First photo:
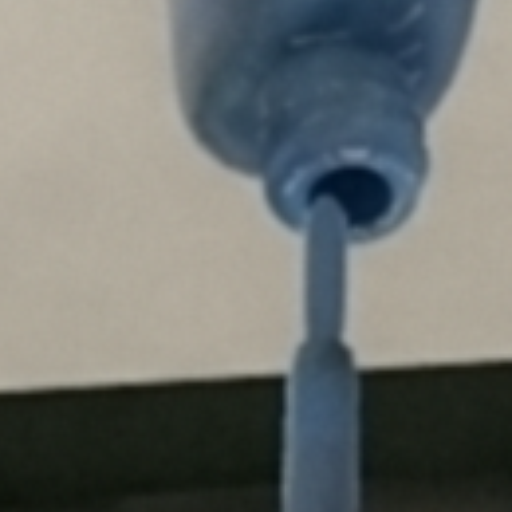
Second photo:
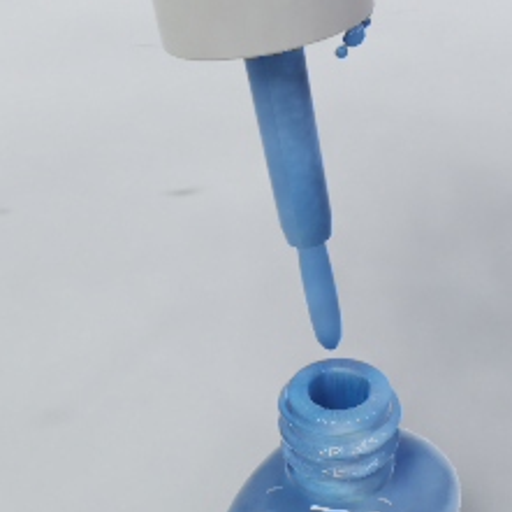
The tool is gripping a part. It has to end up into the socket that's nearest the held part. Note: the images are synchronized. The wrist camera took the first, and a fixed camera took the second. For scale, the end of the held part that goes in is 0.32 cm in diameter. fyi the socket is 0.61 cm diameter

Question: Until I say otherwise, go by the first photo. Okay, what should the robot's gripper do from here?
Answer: Tilt the part's rear end 6 degrees to the right and 7 degrees nearer to the camera, pivoting on its leading end. Shift the part 2 mm to the right and 3 mm further from the camera. Then push it straight in.
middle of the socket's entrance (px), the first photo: (349, 198)
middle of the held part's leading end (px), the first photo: (326, 201)
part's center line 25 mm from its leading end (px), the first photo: (321, 496)
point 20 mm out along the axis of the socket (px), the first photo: (376, 400)
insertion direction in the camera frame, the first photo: [-0.12, -0.75, 0.65]
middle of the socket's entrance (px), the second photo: (338, 388)
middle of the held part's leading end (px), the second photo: (331, 345)
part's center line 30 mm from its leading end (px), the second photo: (276, 69)
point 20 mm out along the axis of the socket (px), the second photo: (338, 209)
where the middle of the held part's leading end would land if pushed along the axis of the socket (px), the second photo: (331, 368)
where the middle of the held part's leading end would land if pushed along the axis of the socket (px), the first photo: (323, 173)
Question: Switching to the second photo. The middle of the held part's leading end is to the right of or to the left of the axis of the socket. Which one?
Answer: left
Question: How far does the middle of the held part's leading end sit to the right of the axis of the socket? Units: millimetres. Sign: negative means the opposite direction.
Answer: -1
